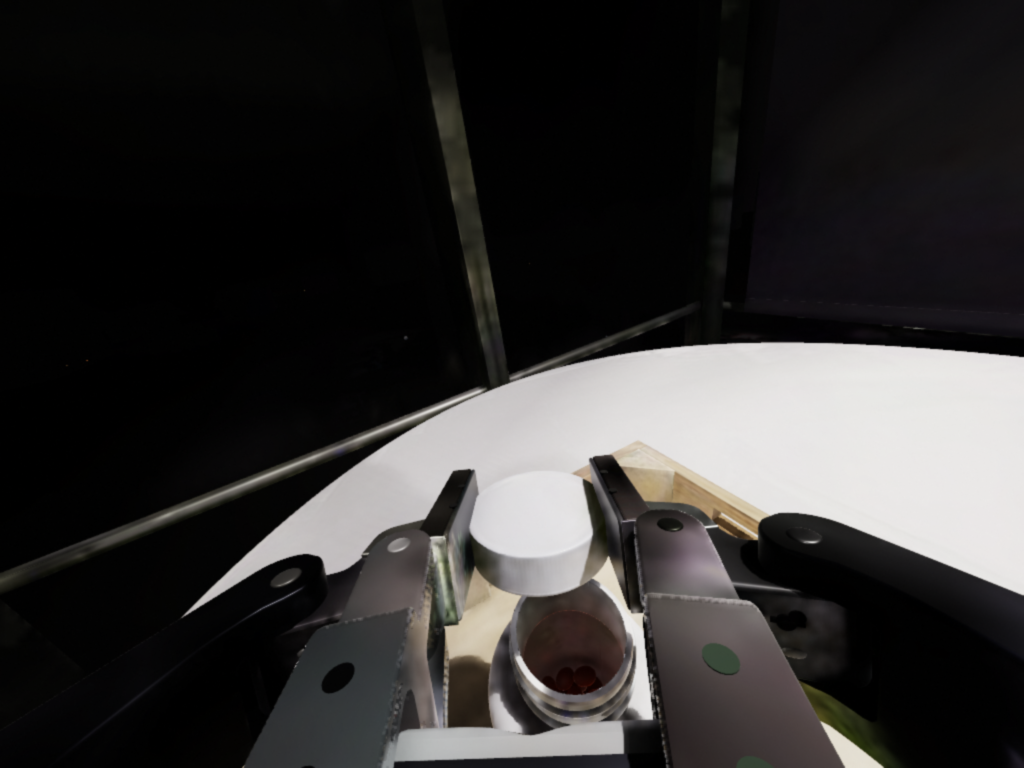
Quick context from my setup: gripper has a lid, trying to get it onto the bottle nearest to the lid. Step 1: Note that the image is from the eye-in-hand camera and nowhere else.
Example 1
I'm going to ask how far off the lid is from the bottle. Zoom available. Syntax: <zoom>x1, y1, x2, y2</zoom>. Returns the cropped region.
<zoom>420, 388, 800, 768</zoom>
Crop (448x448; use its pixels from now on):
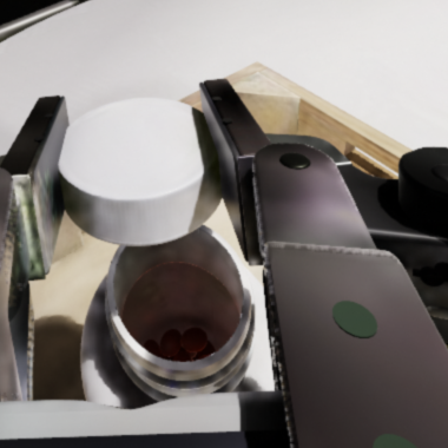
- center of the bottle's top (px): (175, 281)
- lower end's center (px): (141, 178)
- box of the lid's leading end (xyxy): [61, 131, 224, 247]
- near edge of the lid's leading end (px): (147, 247)
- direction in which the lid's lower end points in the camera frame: [0.13, 0.96, 0.24]
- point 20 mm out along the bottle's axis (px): (169, 227)
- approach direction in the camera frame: [0.14, 0.90, 0.41]
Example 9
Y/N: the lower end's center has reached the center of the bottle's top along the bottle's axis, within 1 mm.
no
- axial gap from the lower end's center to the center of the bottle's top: 23 mm
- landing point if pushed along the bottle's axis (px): (150, 238)
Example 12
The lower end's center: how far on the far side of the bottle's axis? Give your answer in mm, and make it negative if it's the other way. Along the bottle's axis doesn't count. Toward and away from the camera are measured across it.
12
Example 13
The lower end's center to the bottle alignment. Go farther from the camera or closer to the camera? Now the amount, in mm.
closer, 12 mm
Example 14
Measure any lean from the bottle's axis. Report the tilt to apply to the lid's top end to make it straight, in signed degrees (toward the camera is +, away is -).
+10°
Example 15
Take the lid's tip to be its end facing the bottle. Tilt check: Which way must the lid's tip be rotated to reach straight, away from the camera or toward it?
The tip must be rotated 10° away from the camera.
